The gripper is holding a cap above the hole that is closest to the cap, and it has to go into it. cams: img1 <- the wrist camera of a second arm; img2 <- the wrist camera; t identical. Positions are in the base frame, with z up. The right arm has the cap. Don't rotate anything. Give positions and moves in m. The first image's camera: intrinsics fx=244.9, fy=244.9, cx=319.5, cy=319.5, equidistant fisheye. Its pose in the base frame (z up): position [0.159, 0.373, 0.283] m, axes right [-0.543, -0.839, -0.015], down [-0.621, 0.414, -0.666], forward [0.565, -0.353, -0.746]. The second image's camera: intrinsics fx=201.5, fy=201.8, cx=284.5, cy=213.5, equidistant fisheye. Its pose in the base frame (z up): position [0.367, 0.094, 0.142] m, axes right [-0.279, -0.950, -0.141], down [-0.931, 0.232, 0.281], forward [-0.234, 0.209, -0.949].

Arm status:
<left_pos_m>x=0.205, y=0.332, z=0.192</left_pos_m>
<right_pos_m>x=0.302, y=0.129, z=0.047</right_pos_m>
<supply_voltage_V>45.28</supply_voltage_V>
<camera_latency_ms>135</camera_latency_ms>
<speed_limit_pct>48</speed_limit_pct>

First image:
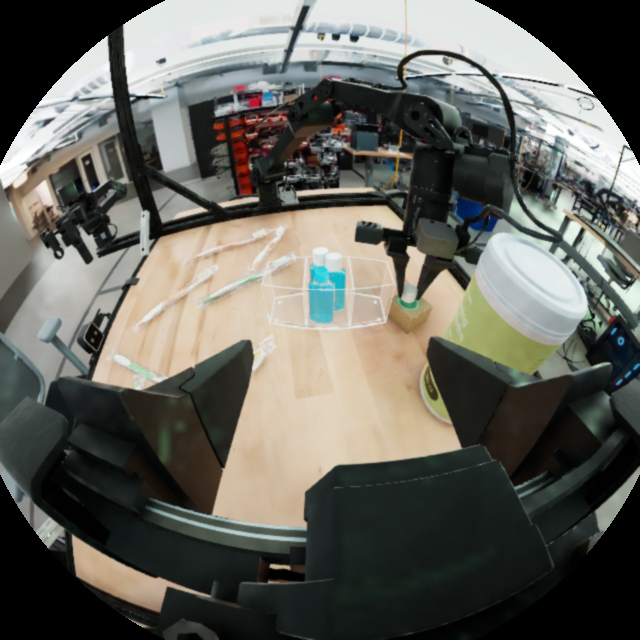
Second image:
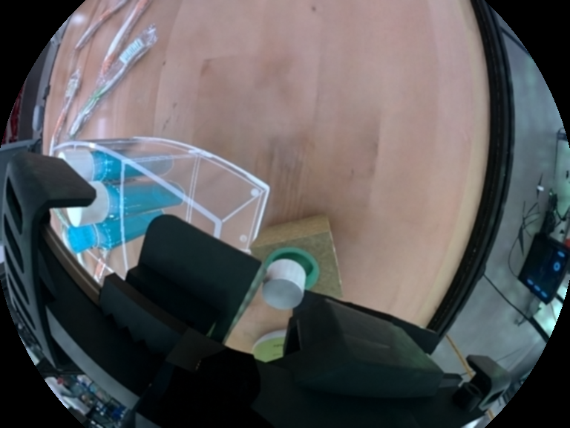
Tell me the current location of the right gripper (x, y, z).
x=0.302, y=0.129, z=0.047
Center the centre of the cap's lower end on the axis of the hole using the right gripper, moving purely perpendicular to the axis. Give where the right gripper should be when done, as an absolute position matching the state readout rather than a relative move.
x=0.299, y=0.127, z=0.047
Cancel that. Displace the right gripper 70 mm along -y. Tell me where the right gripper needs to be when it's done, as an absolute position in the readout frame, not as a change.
x=0.302, y=0.059, z=0.047
